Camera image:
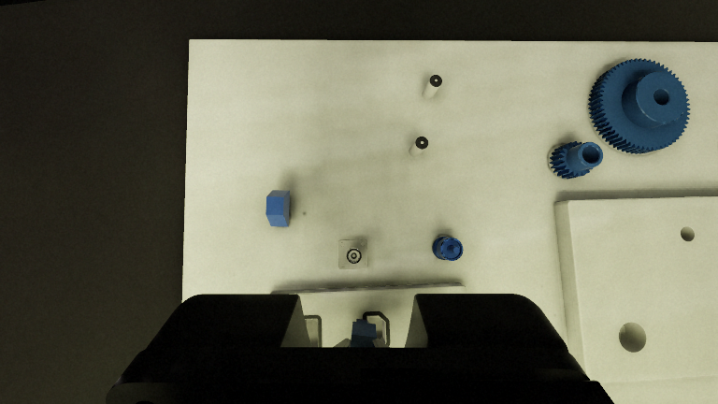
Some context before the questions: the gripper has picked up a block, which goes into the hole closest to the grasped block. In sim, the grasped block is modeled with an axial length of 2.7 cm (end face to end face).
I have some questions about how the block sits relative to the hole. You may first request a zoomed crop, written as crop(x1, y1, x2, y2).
crop(300, 270, 400, 370)
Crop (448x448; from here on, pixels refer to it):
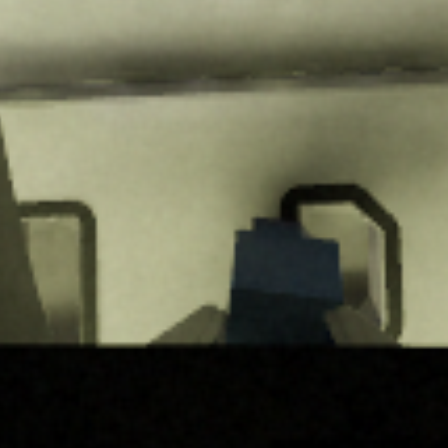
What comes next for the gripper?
Swing the block's tail end 5° to the right and 4° nearer to the camera, pivoting on its leading end. Move the block 8.0 mm to the right and 3.0 mm further from the camera. Then slide it straight in.
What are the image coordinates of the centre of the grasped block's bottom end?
(277, 285)
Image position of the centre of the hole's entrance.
(342, 281)
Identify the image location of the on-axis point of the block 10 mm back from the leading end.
(277, 321)
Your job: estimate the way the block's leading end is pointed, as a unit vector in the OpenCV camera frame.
[0.01, 0.01, 1.00]
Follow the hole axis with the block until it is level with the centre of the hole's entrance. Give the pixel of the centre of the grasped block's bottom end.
(275, 277)
